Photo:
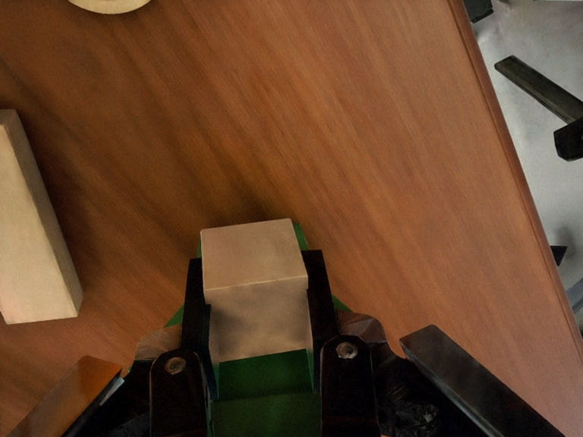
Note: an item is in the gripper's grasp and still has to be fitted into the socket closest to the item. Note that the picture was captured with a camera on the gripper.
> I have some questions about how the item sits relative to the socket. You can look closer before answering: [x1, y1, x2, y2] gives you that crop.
[130, 167, 400, 437]
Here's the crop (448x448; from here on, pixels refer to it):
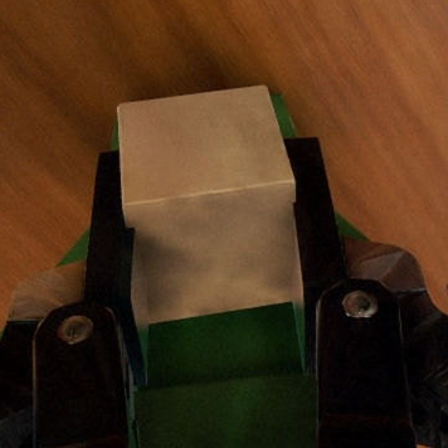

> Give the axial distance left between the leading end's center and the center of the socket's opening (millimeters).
10.4 mm

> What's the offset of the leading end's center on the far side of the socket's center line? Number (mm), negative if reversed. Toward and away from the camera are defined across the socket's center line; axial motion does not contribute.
3.8

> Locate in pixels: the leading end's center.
[212, 256]

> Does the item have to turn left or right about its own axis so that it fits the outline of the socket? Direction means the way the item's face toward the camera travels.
Left

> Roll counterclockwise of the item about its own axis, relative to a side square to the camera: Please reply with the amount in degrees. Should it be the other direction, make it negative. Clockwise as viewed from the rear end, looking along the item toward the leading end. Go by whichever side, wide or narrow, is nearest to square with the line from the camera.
2

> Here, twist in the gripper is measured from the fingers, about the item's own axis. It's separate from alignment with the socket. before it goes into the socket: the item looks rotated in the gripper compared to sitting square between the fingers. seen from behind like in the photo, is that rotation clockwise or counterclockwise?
counterclockwise

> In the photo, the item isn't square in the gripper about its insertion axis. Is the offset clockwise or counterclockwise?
Counterclockwise

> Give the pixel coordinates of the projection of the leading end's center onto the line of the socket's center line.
[209, 271]

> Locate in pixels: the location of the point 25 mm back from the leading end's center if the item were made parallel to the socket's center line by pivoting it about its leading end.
[200, 156]

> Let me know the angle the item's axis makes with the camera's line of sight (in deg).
45°

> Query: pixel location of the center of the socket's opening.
[213, 308]

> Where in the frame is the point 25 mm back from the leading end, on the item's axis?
[201, 154]

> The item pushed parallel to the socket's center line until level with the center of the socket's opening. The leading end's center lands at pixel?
[216, 293]

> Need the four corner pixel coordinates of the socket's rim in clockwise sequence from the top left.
[132, 254], [286, 238], [308, 371], [127, 392]

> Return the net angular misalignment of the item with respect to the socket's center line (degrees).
1°
